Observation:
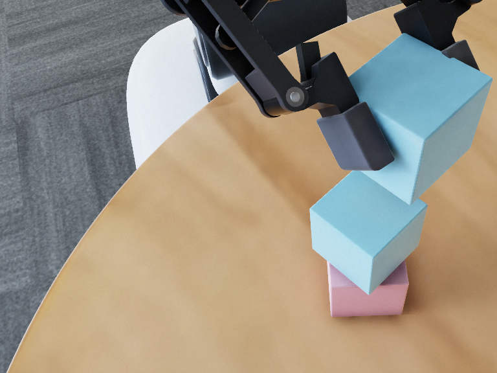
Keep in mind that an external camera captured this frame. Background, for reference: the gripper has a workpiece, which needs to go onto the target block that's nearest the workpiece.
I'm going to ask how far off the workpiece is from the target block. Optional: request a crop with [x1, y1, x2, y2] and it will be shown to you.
[200, 40, 470, 310]
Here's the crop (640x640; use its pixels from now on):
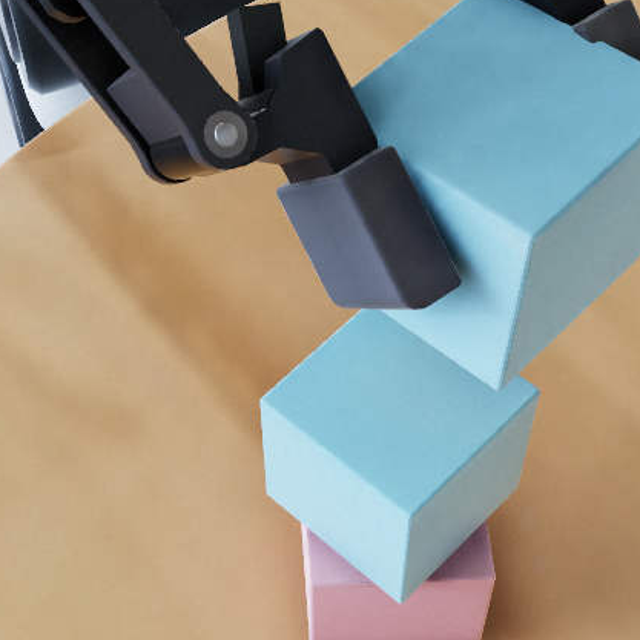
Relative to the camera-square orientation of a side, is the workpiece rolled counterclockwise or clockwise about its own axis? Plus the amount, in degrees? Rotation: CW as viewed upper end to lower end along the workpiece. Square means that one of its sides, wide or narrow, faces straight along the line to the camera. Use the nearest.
Clockwise, 31 degrees
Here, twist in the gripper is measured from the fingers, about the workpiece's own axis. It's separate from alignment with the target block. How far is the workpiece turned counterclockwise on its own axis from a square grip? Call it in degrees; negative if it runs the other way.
8
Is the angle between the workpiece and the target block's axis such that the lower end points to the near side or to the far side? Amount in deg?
0 degrees
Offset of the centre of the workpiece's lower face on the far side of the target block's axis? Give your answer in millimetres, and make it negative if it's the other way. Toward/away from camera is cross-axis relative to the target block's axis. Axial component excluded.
3.0
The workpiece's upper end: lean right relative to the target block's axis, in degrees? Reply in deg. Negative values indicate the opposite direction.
1
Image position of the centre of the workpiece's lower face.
x=478, y=262
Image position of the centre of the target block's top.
x=398, y=394
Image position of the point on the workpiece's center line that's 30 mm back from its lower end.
x=506, y=98
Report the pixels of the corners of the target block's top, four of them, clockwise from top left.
x=257, y=399, x=387, y=283, x=543, y=388, x=411, y=519
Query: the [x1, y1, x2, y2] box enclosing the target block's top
[257, 283, 543, 519]
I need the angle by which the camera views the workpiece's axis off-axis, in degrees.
40 degrees
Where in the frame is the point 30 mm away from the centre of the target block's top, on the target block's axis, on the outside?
x=408, y=271
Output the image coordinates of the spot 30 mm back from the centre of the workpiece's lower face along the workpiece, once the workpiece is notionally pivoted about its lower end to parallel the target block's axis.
x=502, y=99
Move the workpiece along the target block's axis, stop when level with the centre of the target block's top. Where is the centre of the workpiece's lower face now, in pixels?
x=460, y=384
